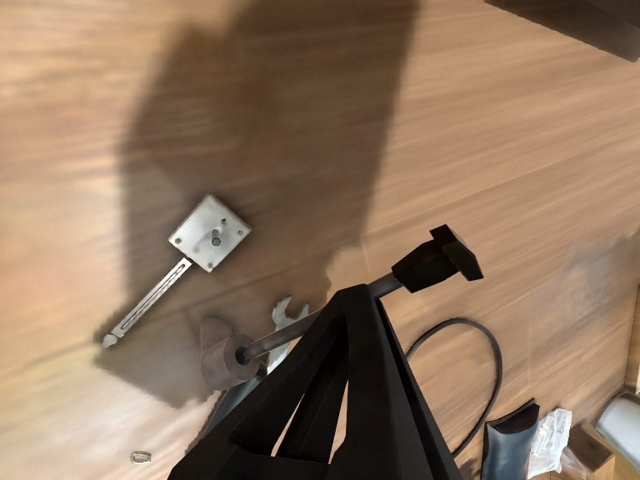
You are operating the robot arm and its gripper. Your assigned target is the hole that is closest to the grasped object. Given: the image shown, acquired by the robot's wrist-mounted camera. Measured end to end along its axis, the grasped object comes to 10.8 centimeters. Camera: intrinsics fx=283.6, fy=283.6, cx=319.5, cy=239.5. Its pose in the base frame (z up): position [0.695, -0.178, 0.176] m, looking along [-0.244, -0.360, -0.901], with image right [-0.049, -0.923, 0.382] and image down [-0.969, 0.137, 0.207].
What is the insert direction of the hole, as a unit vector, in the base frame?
[-0.54, 0.62, -0.57]
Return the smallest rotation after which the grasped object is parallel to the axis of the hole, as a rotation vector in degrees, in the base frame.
[-5, -1, 3]
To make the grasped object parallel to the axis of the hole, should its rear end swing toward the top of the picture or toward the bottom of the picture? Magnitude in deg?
0 degrees
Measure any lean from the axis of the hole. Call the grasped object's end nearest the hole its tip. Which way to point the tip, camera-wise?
Away from the camera.
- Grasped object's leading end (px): (245,354)
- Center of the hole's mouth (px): (242,355)
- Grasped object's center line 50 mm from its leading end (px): (331,311)
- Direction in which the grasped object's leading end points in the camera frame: [-0.80, 0.49, 0.33]
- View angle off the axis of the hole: 42 degrees
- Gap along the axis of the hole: 2.0 mm
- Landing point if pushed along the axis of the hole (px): (242,355)
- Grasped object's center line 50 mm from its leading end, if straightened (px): (326,313)
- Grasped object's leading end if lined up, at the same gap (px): (245,354)
